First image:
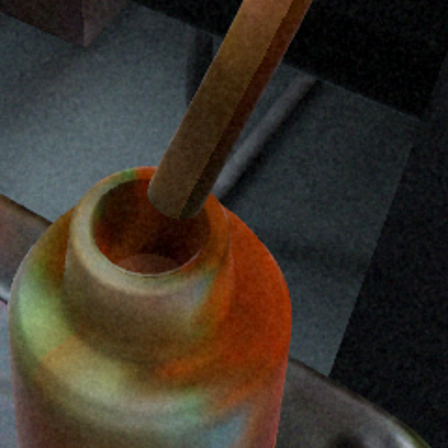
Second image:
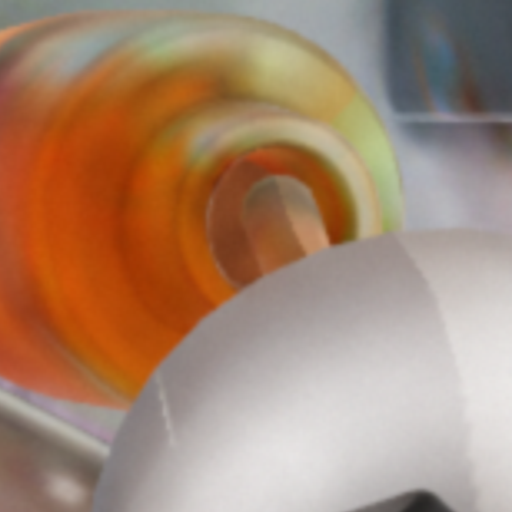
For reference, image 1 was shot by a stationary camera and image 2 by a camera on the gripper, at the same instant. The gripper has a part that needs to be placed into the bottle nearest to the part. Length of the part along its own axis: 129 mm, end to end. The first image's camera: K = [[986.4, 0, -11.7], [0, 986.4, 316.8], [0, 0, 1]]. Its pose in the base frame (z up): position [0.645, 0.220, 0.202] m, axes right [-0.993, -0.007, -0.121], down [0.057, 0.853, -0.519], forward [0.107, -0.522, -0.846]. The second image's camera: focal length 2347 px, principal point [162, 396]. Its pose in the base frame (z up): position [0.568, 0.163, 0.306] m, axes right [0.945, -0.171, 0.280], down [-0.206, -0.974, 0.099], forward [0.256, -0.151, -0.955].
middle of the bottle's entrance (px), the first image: [148, 225]
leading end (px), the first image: [173, 202]
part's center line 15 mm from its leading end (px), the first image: [212, 104]
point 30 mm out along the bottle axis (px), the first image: [153, 49]
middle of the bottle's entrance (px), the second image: [282, 224]
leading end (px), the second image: [277, 210]
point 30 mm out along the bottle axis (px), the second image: [404, 235]
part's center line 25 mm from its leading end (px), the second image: [307, 270]
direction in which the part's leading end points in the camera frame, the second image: [-0.05, -0.27, 0.96]
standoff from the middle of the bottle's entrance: 7 mm
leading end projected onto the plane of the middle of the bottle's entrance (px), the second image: [253, 209]
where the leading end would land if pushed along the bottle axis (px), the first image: [171, 236]

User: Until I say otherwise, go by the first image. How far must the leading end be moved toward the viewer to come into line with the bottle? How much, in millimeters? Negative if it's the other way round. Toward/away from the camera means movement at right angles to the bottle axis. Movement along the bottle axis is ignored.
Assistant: -2

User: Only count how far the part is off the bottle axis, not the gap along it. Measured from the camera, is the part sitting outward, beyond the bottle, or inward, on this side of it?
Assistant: Inward

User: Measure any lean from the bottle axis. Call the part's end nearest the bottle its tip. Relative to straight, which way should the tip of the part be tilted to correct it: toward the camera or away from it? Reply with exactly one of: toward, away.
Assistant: away

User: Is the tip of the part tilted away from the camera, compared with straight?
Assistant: No

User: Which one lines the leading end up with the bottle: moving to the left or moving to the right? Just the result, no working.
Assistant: left

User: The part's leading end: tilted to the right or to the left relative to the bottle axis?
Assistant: left

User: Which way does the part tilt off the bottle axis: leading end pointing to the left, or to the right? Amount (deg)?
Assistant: 14.0 deg left

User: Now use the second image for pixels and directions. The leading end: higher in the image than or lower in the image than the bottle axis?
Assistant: higher

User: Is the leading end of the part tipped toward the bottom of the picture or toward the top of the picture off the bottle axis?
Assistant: up

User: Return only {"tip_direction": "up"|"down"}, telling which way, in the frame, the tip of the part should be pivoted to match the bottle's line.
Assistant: {"tip_direction": "down"}
